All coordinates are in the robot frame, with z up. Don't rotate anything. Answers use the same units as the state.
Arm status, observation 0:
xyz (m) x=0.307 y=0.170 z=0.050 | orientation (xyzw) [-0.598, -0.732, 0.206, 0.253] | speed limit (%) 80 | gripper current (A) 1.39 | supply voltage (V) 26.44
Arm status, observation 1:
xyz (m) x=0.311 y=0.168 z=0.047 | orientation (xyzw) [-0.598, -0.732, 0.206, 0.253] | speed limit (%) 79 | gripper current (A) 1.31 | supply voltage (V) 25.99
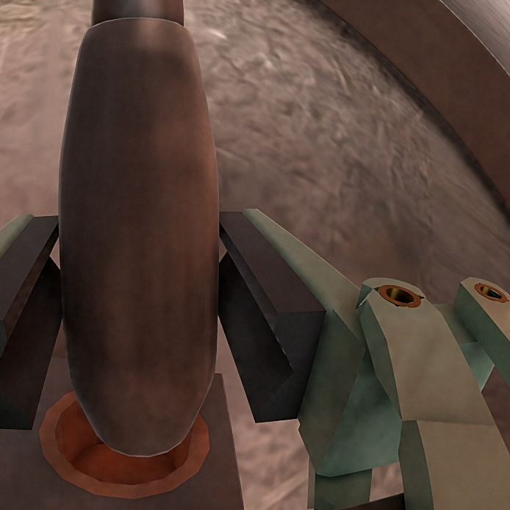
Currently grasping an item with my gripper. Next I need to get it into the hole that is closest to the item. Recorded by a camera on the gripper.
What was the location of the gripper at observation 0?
x=0.307 y=0.170 z=0.050
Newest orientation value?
[-0.598, -0.732, 0.206, 0.253]
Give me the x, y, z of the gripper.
x=0.311 y=0.168 z=0.047
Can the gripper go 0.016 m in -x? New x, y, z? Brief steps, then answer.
Now at x=0.311 y=0.168 z=0.047
Move by x=-0.016 y=0.000 z=0.000
x: 0.311 - 0.016 = 0.295
y: 0.168 + 0.000 = 0.168
z: 0.047 + 0.000 = 0.047
Answer: x=0.295 y=0.168 z=0.047
